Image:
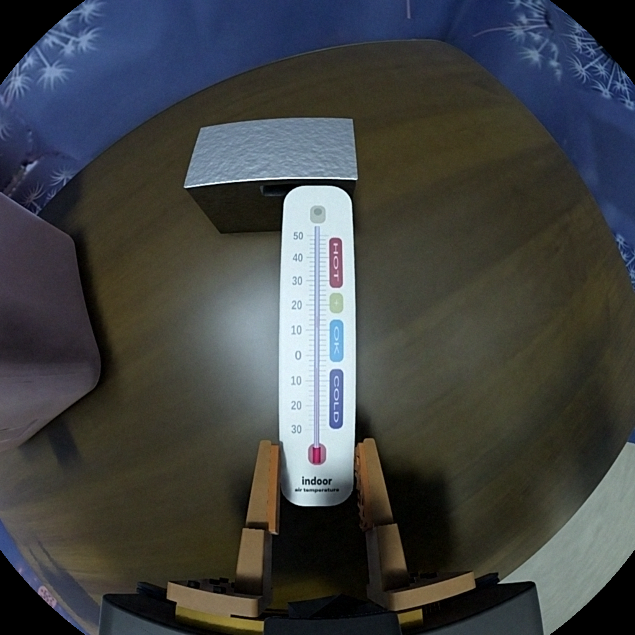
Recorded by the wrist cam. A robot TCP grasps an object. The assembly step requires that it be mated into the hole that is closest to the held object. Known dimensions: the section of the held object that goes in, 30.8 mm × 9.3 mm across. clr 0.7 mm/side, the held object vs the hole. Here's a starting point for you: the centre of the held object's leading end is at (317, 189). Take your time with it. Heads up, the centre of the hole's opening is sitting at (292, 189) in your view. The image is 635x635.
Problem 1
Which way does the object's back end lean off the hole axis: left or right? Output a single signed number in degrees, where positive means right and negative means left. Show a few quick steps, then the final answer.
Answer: Leading end at (317, 189)
50 mm back along its center line: (317, 291)
If it were straight, that would be at (317, 291)
The difference has a component of 0.6 px right
At about 2.39 px/mm, that's 0.6 / 2.39 = 0.3 mm
Its back end leans asin(0.3 / 50) = 0° that way
Answer: 0

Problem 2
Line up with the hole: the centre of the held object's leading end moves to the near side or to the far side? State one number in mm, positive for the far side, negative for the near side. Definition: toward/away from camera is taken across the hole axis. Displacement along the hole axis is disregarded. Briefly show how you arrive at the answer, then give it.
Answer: Leading end at (317, 189), hole at (292, 189)
Gap along the axis ≈ 2.8 mm
Pushed straight in, it lands at (317, 185)
Its miss has a component of 5.1 px to the near side
Scale that way ≈ 1.12 px/mm
Offset = 5.1 / 1.12 = 4.6 mm
Answer: 4.6

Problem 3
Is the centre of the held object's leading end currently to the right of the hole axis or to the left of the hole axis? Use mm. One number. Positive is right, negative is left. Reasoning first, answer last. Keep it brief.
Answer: Leading end at (317, 189), hole at (292, 189)
Gap along the axis ≈ 2.8 mm
Pushed straight in, it lands at (317, 185)
Its miss has a component of 24.7 px right
Scale that way ≈ 2.06 px/mm
Offset = 24.7 / 2.06 = 12.0 mm
Answer: 12.0
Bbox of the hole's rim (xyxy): [259, 183, 325, 196]
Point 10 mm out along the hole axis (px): (292, 206)
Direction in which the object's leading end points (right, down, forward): [0.00, -0.99, 0.12]
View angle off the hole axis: 56°
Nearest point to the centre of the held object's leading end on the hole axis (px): (292, 194)
